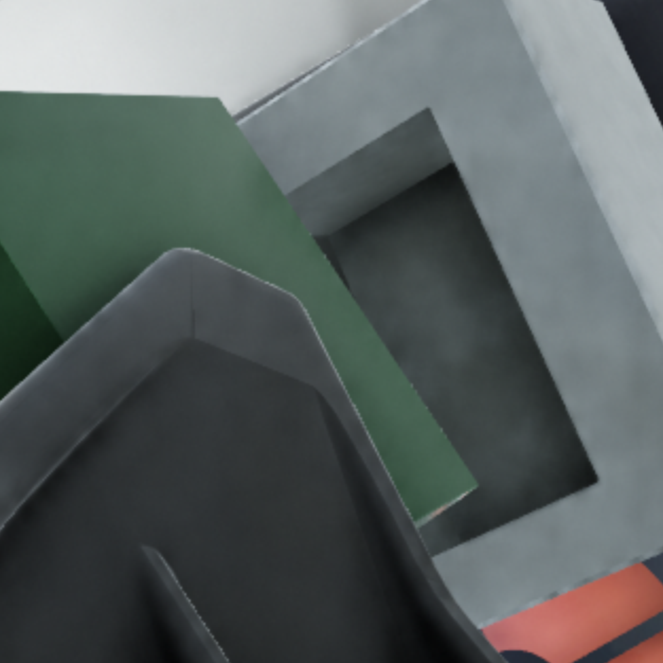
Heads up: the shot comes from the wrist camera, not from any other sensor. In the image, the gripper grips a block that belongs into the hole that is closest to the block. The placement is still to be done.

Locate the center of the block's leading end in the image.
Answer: (238, 373)
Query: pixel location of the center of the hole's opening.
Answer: (399, 350)
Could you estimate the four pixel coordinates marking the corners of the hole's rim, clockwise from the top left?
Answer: (222, 233), (429, 106), (599, 481), (371, 584)
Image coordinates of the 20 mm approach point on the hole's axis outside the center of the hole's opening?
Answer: (294, 362)
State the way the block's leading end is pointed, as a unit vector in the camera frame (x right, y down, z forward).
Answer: [0.42, -0.14, 0.90]
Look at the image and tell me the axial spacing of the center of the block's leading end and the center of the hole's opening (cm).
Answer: 2.82
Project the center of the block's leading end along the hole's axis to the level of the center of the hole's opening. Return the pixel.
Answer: (396, 354)
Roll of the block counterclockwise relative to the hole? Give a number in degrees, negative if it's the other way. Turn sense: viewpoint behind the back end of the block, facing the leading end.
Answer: +9
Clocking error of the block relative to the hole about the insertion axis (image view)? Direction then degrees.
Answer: CCW 9 deg
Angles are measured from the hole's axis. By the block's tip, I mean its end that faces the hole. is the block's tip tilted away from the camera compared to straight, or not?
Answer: yes
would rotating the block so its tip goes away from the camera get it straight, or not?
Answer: no
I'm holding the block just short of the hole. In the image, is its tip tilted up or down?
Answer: Up
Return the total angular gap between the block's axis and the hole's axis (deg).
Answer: 5
